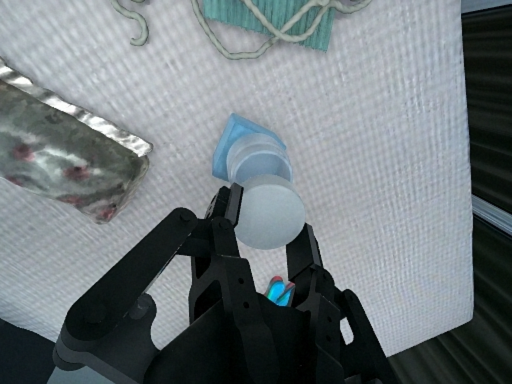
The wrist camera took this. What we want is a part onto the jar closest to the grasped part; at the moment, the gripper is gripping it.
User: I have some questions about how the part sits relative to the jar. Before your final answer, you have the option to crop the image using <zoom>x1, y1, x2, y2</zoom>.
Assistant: <zoom>200, 140, 340, 280</zoom>
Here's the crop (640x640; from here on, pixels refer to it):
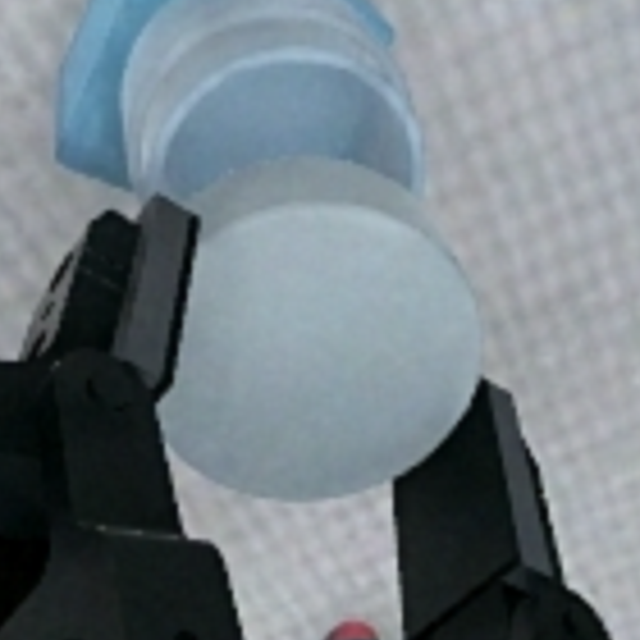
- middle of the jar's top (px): (289, 185)
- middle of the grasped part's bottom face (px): (298, 303)
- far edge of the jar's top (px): (330, 299)
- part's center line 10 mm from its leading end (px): (305, 335)
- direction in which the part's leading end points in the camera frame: [-0.07, -0.43, 0.90]
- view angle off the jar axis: 26.8°
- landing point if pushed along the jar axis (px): (288, 272)

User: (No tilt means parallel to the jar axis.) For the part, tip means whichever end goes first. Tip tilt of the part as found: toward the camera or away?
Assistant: As found, the tip is tilted 3.2° away from the camera.

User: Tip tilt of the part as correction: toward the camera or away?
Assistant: As correction, the tip should be tilted 3.2° toward the camera.

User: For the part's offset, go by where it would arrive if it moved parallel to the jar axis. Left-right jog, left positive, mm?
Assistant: -5.1 mm

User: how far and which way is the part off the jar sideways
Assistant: 5.1 mm left

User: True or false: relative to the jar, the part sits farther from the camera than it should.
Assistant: True

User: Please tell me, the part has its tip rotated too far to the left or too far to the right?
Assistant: Too far to the right.

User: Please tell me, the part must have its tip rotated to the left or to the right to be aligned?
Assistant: To the left.
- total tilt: 4.7°
